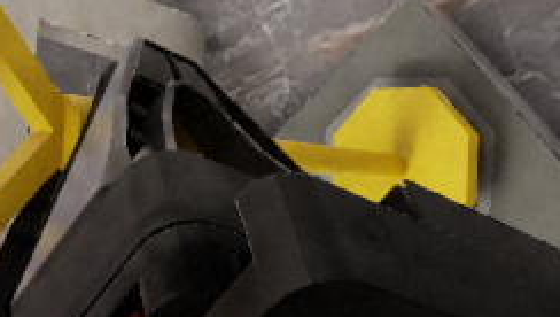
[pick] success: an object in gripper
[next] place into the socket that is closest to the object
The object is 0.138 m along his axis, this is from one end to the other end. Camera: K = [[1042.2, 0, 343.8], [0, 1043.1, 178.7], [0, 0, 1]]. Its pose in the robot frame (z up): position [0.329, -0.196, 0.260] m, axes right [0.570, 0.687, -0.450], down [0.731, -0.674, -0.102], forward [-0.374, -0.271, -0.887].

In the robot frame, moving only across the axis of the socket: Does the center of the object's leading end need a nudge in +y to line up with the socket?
no

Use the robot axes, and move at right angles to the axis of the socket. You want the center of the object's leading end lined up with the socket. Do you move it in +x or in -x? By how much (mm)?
2 mm -x

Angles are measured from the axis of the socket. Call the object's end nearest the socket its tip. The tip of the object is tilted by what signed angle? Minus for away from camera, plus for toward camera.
+7.0°

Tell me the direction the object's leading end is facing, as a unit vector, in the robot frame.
[0.05, 0.14, -0.99]

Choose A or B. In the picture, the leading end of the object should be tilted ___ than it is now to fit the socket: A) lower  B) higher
A

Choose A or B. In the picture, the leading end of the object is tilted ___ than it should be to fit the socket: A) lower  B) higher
B

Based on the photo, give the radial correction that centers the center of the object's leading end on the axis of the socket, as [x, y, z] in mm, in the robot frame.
[-2.5, -1.9, 0.0]

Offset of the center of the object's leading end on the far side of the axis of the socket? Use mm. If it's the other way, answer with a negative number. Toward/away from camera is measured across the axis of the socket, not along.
-3

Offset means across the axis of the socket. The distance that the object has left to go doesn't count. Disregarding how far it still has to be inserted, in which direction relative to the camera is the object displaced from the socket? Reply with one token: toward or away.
toward
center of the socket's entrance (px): (404, 168)
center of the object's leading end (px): (407, 168)
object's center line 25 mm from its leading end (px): (349, 162)
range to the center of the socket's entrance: 25.8 cm
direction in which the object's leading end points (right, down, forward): [0.57, 0.04, 0.82]
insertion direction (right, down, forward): [0.45, 0.10, 0.89]
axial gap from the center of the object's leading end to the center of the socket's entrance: 5 mm
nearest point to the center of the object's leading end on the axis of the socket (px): (396, 166)
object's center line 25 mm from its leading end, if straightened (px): (363, 155)
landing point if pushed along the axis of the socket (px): (415, 170)
